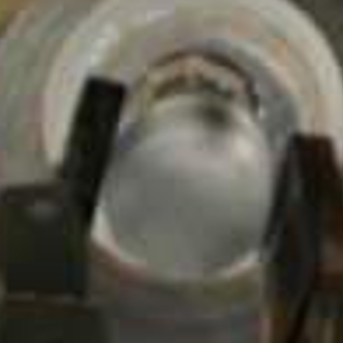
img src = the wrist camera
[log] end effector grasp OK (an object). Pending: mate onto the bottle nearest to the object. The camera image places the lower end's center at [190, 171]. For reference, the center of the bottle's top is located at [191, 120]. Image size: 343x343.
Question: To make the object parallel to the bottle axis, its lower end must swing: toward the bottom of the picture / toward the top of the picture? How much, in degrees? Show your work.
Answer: Lower end at [190, 171]
10 mm back along its center line: [190, 200]
If it were straight, that would be at [189, 171]
The difference has a component of 29.3 px toward the bottom of the picture
At about 6.6 px/mm, that's 29.3 / 6.6 = 4.4 mm
Its rear end leans asin(4.4 / 10) = 26° that way, so its lower end points toward the top of the picture
Answer: down, 26°
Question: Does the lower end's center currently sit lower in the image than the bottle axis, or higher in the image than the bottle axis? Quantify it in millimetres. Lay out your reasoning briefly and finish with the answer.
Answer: Lower end at [190, 171], bottle at [191, 120]
Gap along the axis ≈ 10.4 mm
Pushed straight on, it lands at [190, 170]
Its miss has a component of 50.2 px toward the bottom of the picture
Scale that way ≈ 5.91 px/mm
Offset = 50.2 / 5.91 = 8.5 mm
Answer: lower, 8.5 mm
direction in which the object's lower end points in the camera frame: [-0.03, -0.27, 0.96]
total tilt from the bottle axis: 26°
